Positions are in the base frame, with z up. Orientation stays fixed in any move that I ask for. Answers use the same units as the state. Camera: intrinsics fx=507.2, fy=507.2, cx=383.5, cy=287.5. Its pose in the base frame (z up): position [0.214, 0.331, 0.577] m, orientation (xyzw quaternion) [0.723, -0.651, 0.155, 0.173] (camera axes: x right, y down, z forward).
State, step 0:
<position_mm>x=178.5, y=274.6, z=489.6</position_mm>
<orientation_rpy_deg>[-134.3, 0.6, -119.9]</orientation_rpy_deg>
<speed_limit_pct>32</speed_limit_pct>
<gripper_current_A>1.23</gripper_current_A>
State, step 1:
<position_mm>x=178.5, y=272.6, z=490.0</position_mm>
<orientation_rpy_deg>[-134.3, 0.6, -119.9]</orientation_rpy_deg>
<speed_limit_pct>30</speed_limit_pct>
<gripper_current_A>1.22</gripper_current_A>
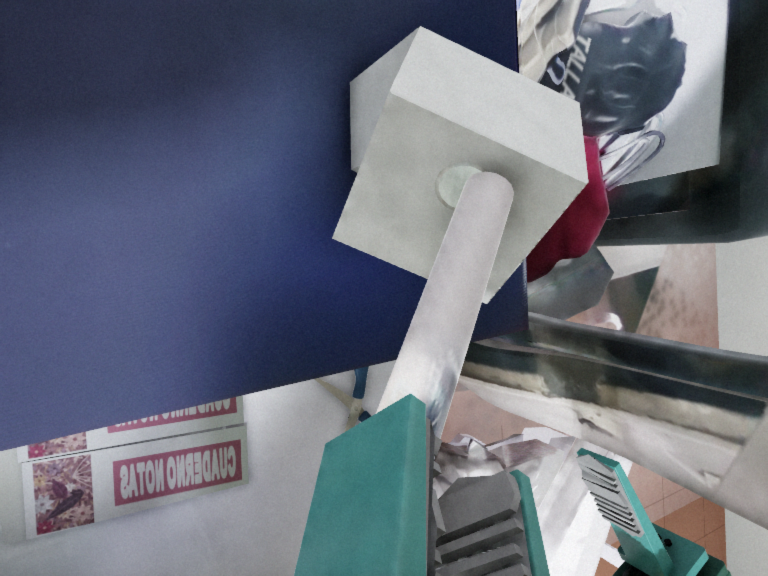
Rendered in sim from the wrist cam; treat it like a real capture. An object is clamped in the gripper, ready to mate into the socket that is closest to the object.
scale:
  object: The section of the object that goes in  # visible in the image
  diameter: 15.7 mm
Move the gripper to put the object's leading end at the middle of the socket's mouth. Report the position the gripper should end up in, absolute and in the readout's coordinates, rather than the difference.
x=179.9, y=276.0, z=481.2
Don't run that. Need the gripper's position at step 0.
x=178.5, y=274.6, z=489.6
